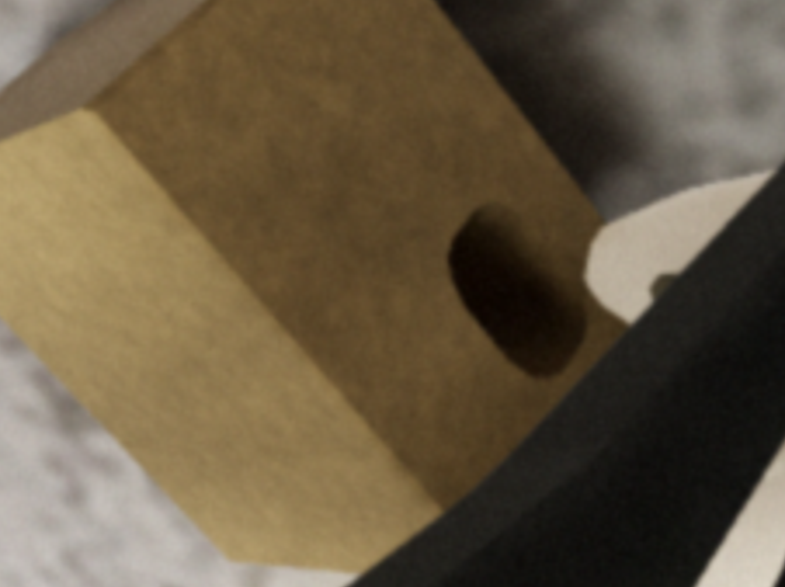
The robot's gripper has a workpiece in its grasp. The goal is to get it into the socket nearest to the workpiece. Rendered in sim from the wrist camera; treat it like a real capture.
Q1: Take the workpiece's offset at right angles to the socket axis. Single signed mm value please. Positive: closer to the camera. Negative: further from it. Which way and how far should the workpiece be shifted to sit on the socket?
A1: 5
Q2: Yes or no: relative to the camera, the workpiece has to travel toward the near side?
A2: Yes
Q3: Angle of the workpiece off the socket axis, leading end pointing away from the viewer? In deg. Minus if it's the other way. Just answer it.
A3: -1
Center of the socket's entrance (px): (520, 290)
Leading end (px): (604, 282)
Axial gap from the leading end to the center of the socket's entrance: 4 mm
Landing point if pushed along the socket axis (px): (567, 286)
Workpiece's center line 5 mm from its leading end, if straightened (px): (647, 276)
